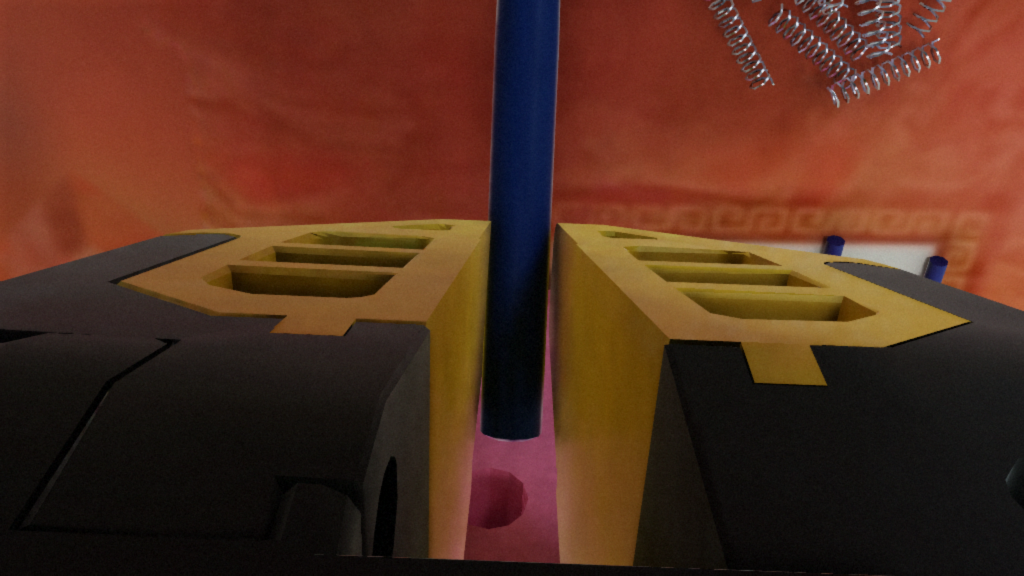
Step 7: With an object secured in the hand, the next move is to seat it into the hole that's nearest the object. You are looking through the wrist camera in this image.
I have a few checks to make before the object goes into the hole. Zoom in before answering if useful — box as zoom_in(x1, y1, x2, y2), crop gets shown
zoom_in(210, 106, 680, 576)
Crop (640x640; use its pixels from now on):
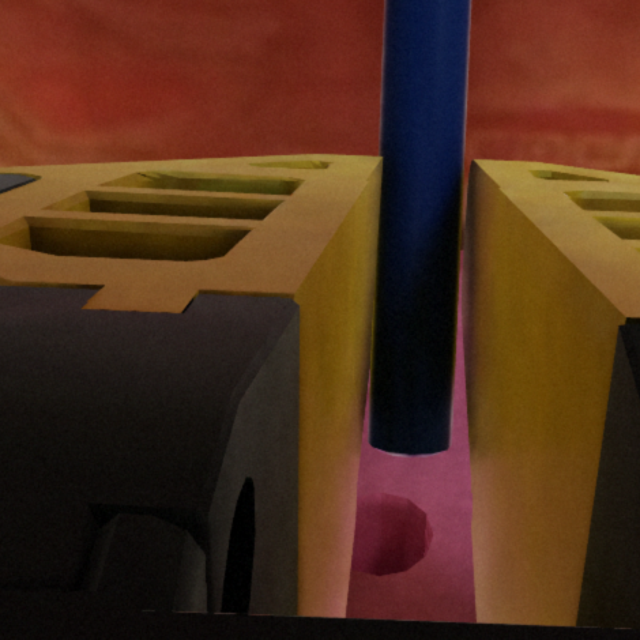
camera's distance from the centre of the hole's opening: 13.9 cm
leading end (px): [409, 449]
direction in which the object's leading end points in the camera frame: [-0.04, 0.99, 0.11]
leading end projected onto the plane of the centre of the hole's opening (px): [401, 626]

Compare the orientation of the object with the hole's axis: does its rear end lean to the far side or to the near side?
far side

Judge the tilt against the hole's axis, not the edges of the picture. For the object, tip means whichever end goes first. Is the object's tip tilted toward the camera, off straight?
Yes.
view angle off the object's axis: 75.3°
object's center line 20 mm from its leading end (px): [419, 209]

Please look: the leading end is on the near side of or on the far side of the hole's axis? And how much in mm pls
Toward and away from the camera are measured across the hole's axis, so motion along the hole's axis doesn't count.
11.1 mm to the near side

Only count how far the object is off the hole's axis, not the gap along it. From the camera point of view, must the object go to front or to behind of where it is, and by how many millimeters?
To behind, 11.1 mm
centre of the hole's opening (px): [380, 533]
